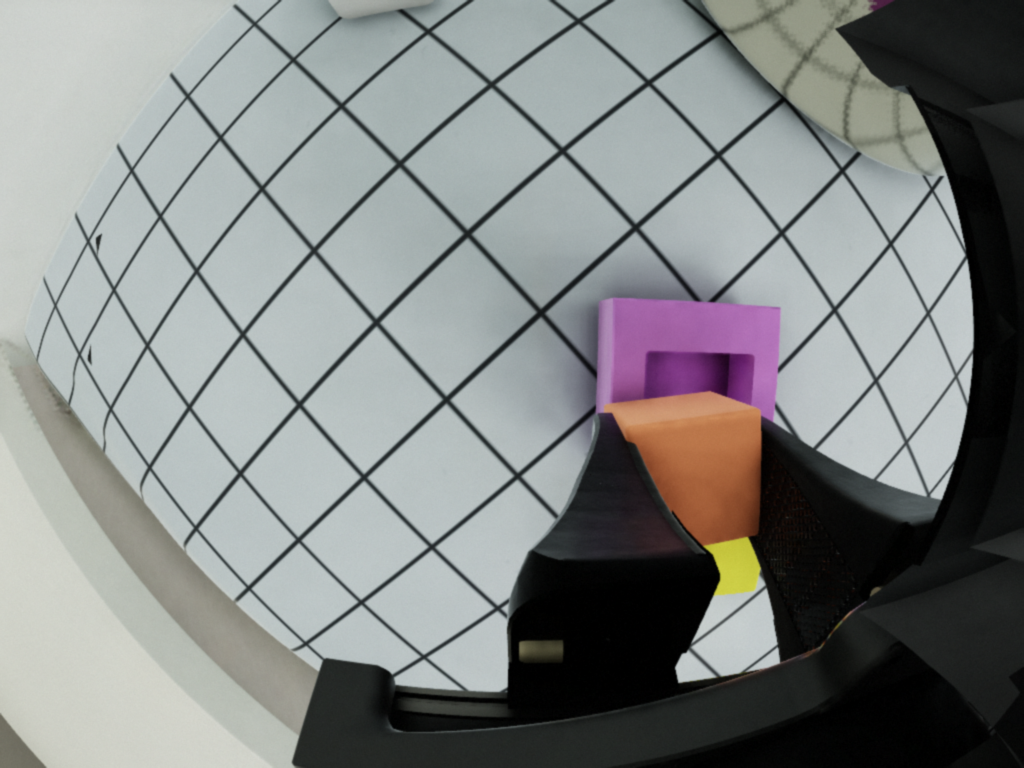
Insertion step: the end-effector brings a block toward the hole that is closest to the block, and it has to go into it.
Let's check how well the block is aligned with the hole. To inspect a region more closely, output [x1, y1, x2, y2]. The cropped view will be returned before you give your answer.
[490, 280, 840, 630]
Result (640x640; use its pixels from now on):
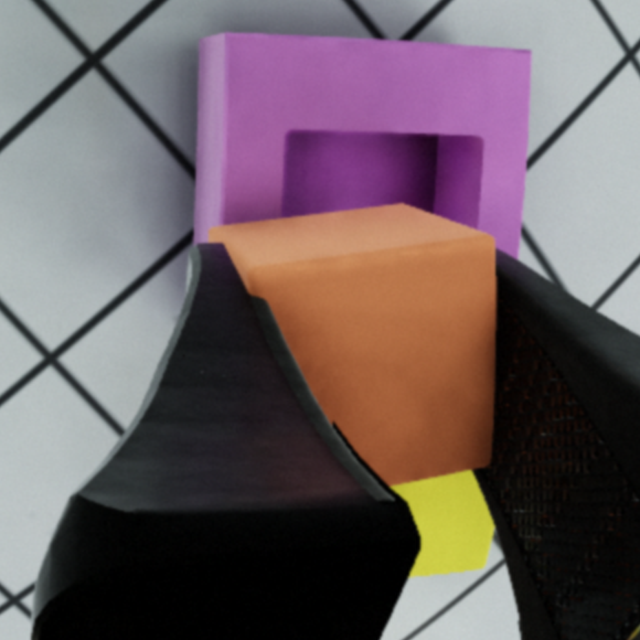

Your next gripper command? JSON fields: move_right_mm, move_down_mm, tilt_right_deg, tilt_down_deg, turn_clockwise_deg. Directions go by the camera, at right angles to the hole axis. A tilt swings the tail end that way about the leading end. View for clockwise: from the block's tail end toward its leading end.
{"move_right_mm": 11.5, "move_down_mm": -12.6, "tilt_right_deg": -1, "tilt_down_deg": 1, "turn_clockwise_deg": 7}

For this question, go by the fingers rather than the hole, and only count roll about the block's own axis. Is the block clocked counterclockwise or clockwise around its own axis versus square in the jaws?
counterclockwise

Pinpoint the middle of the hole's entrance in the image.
[382, 237]

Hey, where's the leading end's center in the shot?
[314, 313]

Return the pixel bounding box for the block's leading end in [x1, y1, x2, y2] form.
[205, 201, 410, 421]

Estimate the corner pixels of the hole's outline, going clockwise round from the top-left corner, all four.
[285, 129], [484, 135], [466, 335], [273, 339]

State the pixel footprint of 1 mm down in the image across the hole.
5.9

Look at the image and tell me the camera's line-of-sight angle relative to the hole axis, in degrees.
23°

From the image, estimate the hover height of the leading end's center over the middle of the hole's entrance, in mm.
1 mm

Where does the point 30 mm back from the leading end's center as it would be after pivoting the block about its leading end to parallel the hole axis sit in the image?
[371, 374]

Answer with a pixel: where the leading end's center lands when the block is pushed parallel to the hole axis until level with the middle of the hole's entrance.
[313, 311]
